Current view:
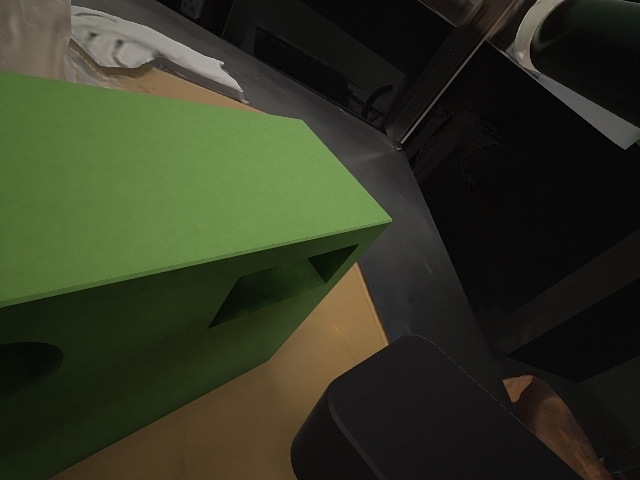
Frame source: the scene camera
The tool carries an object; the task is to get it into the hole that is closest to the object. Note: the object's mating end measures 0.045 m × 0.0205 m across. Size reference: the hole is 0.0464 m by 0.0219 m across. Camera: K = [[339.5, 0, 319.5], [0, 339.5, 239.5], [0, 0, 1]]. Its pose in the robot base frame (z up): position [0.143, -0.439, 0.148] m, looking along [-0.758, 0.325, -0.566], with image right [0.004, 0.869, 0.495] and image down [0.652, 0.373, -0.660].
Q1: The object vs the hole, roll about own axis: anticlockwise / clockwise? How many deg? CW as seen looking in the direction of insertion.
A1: 2 degrees clockwise
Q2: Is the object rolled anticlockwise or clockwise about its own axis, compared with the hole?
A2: clockwise
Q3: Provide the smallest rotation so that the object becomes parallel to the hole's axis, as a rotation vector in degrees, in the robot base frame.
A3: [-9, 10, 2]
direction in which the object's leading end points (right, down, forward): [-0.65, -0.57, 0.51]
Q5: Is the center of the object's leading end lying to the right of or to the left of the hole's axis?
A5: left
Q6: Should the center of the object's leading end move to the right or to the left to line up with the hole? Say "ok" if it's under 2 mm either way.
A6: ok
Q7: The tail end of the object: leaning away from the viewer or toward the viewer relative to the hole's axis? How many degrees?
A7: 11 degrees toward
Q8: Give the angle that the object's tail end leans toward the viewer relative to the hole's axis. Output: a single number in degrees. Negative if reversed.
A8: 11
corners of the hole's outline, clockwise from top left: [238, 276], [360, 243], [326, 283], [207, 329]
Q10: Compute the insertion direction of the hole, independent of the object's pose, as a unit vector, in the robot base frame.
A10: [-0.75, -0.66, 0.00]
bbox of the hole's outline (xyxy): [207, 243, 360, 329]
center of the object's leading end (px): [355, 376]
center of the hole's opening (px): [292, 281]
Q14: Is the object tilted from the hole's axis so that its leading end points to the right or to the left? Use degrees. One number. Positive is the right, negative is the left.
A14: -8
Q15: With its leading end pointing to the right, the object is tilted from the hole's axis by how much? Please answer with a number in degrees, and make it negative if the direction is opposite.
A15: -8
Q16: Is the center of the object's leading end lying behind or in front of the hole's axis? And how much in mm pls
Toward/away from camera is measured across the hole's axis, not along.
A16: 1.4 mm behind
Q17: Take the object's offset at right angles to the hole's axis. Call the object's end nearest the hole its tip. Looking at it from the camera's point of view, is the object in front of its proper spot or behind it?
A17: behind
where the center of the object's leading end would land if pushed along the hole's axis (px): [291, 284]
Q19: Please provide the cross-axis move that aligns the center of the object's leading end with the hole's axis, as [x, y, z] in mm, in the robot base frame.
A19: [0.3, -0.3, 1.6]
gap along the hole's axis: 30.0 mm
